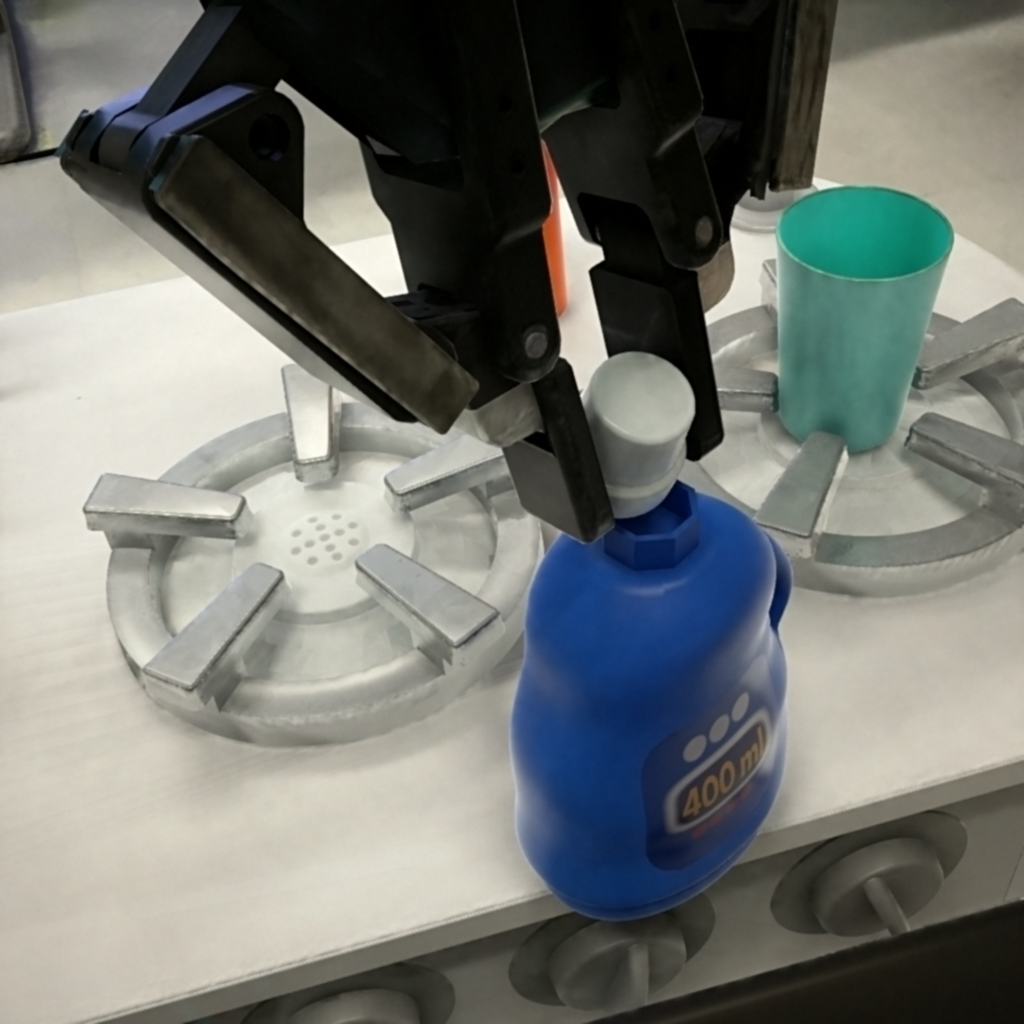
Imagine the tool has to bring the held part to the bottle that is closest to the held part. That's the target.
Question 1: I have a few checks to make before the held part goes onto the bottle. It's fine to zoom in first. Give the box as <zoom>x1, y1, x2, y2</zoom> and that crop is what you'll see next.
<zoom>500, 290, 770, 560</zoom>
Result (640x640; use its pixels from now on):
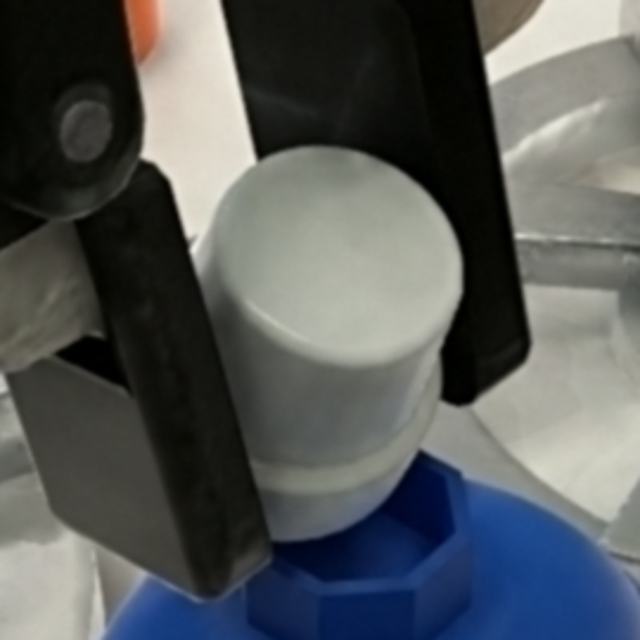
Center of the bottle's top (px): [353, 511]
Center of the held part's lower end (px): [262, 405]
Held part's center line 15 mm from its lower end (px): [311, 308]
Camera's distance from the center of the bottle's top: 25.3 cm
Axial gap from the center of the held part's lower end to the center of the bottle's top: 8 mm
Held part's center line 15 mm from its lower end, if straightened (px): [258, 262]
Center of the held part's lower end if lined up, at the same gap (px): [354, 441]
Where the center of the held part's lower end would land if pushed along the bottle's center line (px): [264, 474]
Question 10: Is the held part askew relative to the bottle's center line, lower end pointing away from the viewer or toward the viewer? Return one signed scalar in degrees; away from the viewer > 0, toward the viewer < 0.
17
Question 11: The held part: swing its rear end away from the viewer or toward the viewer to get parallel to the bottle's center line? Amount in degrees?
17° away
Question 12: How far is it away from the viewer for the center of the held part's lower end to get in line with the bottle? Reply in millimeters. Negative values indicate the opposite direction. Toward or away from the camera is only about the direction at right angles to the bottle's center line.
-4
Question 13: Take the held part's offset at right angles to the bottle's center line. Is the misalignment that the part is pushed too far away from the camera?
Yes
